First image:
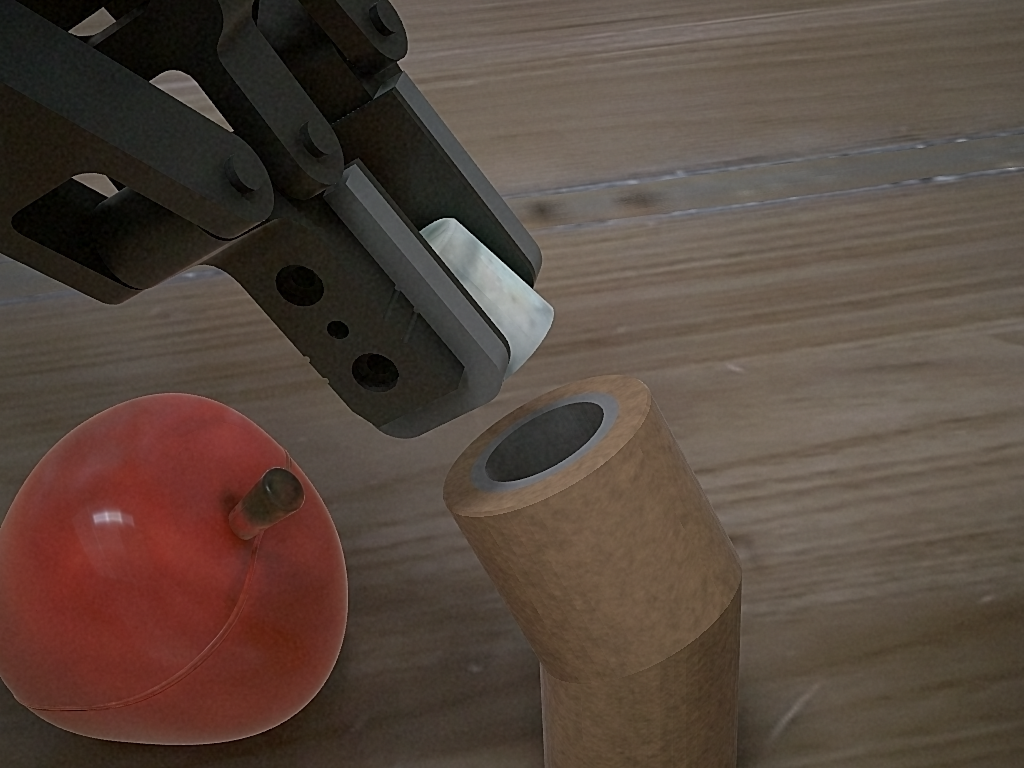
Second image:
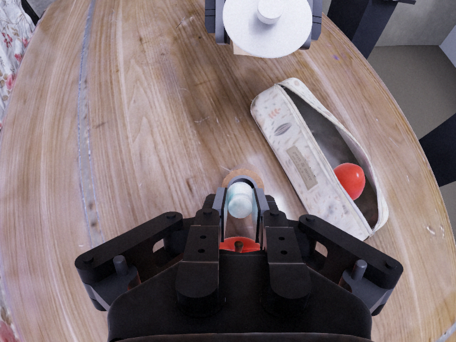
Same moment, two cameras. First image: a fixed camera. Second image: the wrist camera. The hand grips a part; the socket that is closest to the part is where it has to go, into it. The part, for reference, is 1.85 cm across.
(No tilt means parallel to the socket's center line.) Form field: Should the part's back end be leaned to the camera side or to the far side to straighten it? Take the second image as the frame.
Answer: The back end should be leaned 11.1° to the camera side.
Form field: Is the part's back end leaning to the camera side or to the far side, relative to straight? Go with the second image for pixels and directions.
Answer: The back end leans 11.1° to the far side.
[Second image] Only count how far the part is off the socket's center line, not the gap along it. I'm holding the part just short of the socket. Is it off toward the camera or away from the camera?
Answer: It's off toward the camera.
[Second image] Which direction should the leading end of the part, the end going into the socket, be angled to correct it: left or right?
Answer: right
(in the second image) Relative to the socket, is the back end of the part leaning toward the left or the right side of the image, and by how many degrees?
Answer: Toward the right side, 9.4 degrees
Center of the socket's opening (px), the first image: (544, 441)
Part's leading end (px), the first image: (505, 351)
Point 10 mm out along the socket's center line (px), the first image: (512, 386)
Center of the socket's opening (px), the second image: (242, 190)
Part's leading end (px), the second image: (240, 193)
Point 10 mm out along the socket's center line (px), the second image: (241, 193)
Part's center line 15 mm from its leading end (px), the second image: (240, 204)
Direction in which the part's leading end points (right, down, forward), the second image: [0.04, -0.39, 0.92]
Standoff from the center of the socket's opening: 15.3 mm
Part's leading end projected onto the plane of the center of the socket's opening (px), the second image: (242, 188)
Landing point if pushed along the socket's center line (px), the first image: (554, 436)
